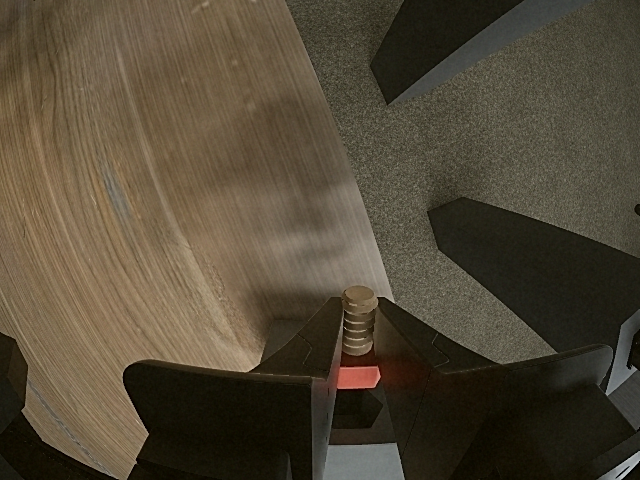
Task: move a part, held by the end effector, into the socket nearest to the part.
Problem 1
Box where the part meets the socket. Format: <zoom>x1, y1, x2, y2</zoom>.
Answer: <zoom>200, 180, 440, 420</zoom>
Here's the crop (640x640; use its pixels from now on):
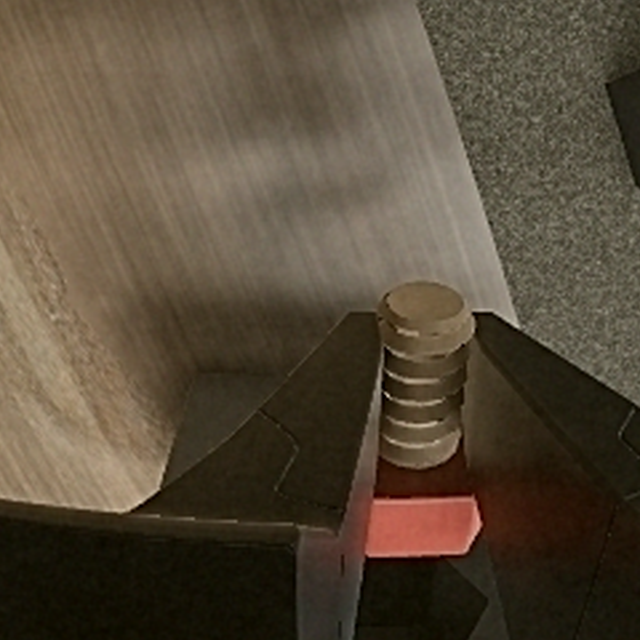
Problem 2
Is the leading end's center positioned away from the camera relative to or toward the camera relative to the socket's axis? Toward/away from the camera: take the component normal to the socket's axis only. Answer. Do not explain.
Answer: toward
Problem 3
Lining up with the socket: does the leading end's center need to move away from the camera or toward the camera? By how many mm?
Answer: away, 2.2 mm
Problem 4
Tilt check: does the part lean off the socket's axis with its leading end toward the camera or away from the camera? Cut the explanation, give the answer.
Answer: away
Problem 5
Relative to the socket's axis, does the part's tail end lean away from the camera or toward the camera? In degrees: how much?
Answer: toward, 7 deg
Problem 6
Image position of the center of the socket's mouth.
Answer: (399, 603)
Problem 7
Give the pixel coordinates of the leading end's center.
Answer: (408, 497)
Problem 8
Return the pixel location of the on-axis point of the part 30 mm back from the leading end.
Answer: (425, 333)
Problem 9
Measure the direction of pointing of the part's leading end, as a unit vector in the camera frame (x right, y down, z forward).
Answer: [-0.01, 0.93, 0.37]
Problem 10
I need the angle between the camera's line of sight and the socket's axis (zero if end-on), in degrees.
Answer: 44 deg
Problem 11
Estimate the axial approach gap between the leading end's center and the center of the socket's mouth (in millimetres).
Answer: 25.6 mm
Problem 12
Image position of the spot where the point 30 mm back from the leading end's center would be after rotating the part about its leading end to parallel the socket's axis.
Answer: (426, 319)
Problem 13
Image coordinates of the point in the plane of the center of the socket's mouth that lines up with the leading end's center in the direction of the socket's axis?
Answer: (395, 612)
